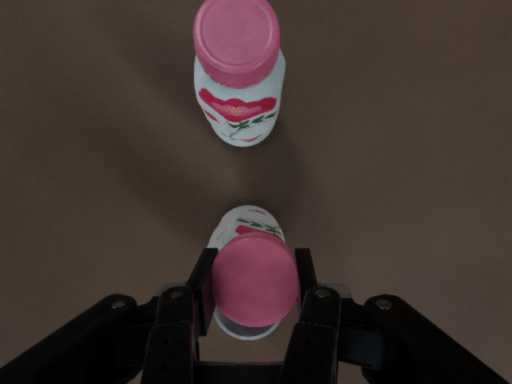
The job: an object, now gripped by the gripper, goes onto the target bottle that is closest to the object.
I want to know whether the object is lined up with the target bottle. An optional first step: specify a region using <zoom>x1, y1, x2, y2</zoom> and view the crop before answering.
<zoom>140, 130, 370, 360</zoom>
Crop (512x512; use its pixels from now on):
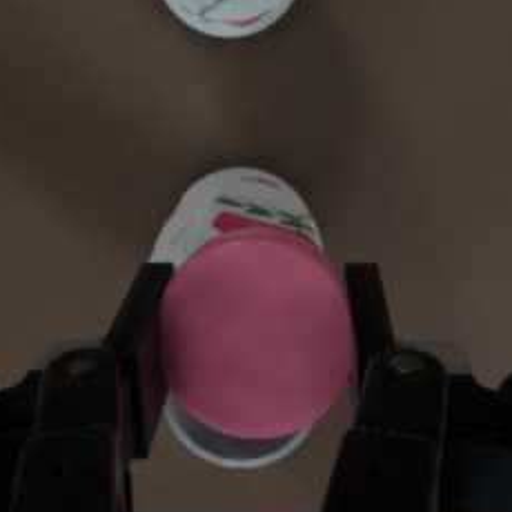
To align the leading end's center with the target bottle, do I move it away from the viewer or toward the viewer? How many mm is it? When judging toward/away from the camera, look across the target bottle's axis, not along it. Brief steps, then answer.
Leading end at (258, 323), target bottle at (242, 389)
Gap along the axis ≈ 2.4 mm
Pushed straight on, it lands at (258, 320)
Its miss has a component of 68.3 px toward the viewer
Scale that way ≈ 4.68 px/mm
Offset = 68.3 / 4.68 = 14.6 mm
Answer: 14.6 mm away
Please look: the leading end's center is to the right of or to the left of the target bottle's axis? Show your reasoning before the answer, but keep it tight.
Leading end at (258, 323), target bottle at (242, 389)
Gap along the axis ≈ 2.4 mm
Pushed straight on, it lands at (258, 320)
Its miss has a component of 18.9 px to the right
Scale that way ≈ 4.73 px/mm
Offset = 18.9 / 4.73 = 4.0 mm
Answer: right
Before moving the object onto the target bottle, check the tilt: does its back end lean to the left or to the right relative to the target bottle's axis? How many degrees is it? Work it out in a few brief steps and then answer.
Leading end at (258, 323)
10 mm back along its center line: (255, 336)
If it were straight, that would be at (259, 337)
The difference has a component of 4.3 px to the left
At about 5.13 px/mm, that's 4.3 / 5.13 = 0.8 mm
Its back end leans asin(0.8 / 10) = 5° that way, so its leading end points to the right
Answer: 5° left
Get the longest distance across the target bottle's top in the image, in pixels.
164
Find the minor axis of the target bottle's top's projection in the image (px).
160
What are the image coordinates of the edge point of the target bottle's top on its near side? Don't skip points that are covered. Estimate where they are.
(238, 307)
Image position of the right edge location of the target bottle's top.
(324, 385)
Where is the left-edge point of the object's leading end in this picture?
(162, 325)
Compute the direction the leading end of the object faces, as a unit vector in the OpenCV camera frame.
[0.06, -0.01, 1.00]
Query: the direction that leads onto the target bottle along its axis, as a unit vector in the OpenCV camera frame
[-0.02, -0.03, 1.00]
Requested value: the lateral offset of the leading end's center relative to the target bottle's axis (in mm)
15.1
